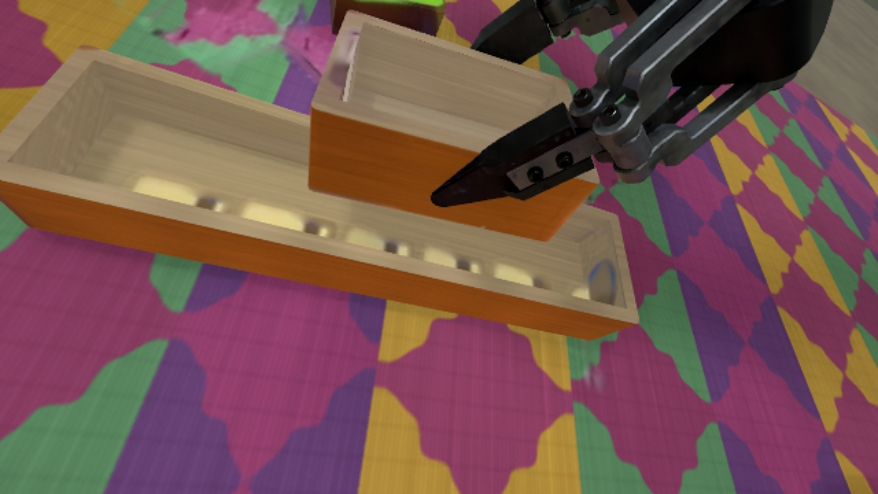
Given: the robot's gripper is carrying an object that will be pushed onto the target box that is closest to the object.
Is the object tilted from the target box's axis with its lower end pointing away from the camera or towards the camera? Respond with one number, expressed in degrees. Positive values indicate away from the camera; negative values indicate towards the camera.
-5.9

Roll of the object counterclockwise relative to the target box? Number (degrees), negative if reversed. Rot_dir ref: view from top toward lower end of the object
+0.4

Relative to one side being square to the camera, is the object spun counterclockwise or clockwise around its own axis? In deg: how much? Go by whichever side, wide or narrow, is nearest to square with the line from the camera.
Counterclockwise, 12.7 degrees

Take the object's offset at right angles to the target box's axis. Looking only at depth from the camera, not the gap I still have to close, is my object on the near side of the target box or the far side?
It's on the far side.

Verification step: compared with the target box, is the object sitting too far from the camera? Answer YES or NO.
YES

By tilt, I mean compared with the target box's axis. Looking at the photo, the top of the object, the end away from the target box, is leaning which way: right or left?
left

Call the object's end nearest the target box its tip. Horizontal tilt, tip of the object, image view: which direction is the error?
Right

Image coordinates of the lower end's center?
(438, 161)

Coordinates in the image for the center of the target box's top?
(393, 199)

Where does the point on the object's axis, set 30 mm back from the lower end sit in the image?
(459, 109)

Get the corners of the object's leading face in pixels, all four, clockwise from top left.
(339, 87), (529, 140), (549, 243), (306, 190)

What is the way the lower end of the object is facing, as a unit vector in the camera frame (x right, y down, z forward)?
[-0.29, 0.57, 0.77]

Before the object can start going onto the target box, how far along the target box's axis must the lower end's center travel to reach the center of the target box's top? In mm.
23 mm

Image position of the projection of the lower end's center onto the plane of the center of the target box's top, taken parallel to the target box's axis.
(423, 187)
